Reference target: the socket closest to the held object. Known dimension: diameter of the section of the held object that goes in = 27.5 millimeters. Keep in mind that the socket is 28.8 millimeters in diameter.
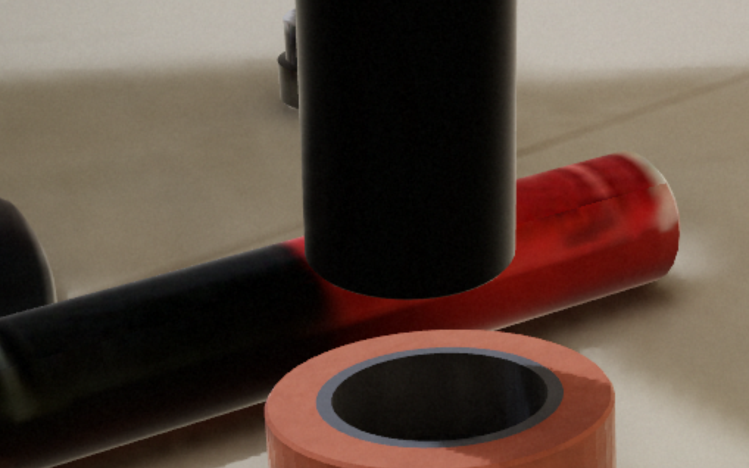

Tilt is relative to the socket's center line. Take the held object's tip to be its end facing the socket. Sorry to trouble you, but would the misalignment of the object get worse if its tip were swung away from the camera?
Yes

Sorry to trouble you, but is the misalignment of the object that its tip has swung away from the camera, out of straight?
Yes

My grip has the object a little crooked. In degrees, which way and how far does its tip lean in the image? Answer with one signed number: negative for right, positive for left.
1.9°

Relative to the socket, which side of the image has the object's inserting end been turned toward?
Left

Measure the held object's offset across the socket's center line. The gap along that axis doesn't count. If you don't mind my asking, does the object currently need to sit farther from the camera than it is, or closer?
closer

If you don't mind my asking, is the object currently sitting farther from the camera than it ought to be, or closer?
farther

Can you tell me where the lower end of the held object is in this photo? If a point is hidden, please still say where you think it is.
[410, 252]

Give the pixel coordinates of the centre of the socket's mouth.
[439, 395]

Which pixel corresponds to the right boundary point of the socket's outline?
[547, 389]

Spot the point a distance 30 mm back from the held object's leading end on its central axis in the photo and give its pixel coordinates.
[407, 38]

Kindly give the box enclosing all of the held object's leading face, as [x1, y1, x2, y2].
[304, 207, 514, 301]

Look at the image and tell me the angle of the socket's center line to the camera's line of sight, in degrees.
66.1°

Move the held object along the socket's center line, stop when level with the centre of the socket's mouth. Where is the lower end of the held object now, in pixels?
[417, 388]
